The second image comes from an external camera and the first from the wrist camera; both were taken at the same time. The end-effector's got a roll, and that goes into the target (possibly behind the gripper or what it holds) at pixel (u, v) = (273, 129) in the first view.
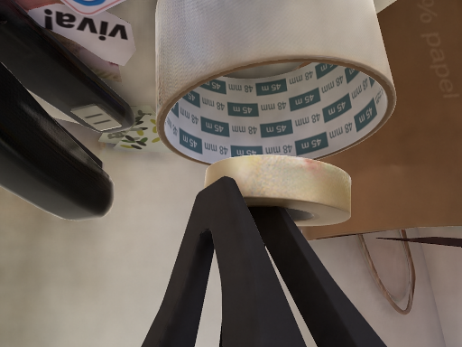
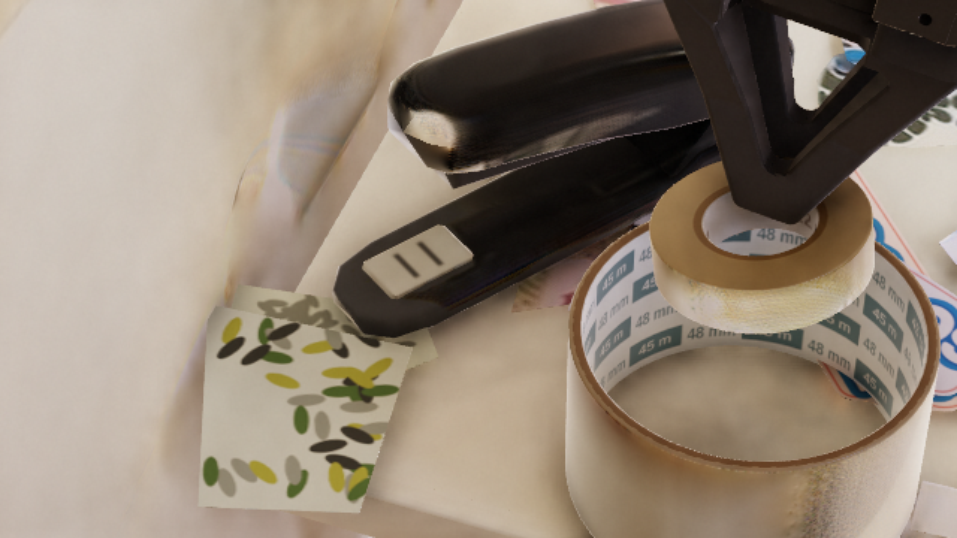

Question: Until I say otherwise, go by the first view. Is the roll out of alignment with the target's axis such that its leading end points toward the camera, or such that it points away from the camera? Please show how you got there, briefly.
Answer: If it were straight, the roll would be seen about 71° from end-on
It's seen about 75° from end-on
Its back end leans 75 - 71 = 4° away from the camera, so its leading end points toward the camera
Final answer: toward
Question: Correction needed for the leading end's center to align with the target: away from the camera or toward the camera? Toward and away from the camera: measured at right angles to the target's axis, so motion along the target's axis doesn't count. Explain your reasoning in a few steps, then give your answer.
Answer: The first view: leading end at x=276, y=177, target at x=273, y=129
The second view: leading end at x=763, y=264, target at x=753, y=329
Let g be the gap along the axis, d the offset away from the first view's camera, and s the offset to the right in the first view
s ≈ -0.9 mm
In the first view it looks 16.0 mm out along the axis: 0.9 g + 0.43 d = 16.0
In the second view it looks 0.8 mm across the axis (right is positive): -0.81 d + 0.59 s = 0.8
Solving: g = 18.6 mm, d = -1.6 mm
Final answer: away
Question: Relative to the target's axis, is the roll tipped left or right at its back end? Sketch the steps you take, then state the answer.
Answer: Leading end at x=276, y=177
10 mm back along its center line: x=274, y=207
If it were straight, that would be at x=280, y=206
The difference has a component of 5.2 px left
At about 3.11 px/mm, that's 5.2 / 3.11 = 1.7 mm
Its back end leans asin(1.7 / 10) = 10° that way, so its leading end points right
Final answer: left
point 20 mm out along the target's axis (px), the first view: x=280, y=182
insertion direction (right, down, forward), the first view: [-0.07, -0.94, 0.34]
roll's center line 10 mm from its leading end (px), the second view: x=760, y=227
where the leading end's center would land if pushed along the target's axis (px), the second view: x=757, y=324
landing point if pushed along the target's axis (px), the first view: x=270, y=127
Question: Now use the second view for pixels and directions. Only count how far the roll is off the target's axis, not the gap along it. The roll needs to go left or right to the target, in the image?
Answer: Left
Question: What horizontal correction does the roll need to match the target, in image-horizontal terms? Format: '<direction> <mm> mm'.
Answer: left 0.7 mm
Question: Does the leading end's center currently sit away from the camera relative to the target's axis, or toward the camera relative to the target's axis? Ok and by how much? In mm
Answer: 1.6 mm away
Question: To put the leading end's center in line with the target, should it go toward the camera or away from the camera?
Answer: toward
